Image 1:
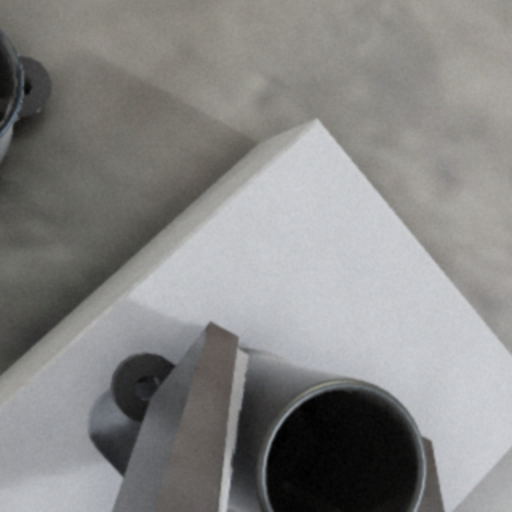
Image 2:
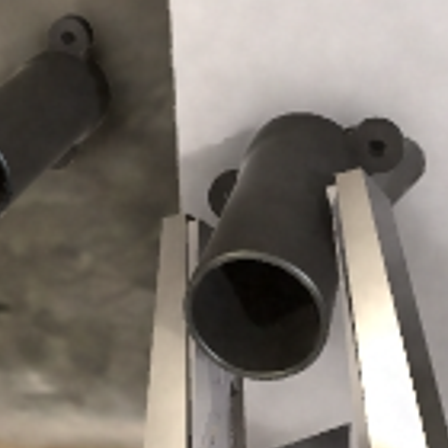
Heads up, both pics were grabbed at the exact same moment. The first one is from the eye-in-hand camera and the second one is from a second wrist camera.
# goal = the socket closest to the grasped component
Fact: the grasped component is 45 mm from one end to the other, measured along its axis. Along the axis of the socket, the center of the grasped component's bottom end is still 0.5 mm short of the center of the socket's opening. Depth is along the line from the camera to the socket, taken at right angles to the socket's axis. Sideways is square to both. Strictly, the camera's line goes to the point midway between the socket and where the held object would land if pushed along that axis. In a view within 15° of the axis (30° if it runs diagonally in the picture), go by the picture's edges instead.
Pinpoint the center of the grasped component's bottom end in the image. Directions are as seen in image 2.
(305,167)
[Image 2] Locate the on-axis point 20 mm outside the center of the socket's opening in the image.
(303,248)
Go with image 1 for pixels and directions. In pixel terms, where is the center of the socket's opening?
(223,458)
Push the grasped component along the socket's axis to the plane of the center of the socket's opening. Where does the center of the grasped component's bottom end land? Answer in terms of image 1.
(234,422)
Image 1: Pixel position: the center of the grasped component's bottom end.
(235,423)
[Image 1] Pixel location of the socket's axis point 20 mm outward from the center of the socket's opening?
(262,481)
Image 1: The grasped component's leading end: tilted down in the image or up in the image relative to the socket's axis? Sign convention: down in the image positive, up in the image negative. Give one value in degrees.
0
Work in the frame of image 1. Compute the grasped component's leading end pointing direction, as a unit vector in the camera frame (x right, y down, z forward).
[-0.29, 0.06, 0.96]
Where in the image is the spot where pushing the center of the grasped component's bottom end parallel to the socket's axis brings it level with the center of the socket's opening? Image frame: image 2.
(305,166)
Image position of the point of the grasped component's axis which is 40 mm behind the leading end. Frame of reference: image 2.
(261,297)
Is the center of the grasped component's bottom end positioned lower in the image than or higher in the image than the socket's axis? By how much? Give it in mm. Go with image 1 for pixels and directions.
higher, 5.6 mm
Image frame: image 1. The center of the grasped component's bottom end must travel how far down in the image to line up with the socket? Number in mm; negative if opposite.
5.6
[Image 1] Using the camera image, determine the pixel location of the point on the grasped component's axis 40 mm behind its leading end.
(329,465)
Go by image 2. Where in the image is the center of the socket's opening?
(319,190)
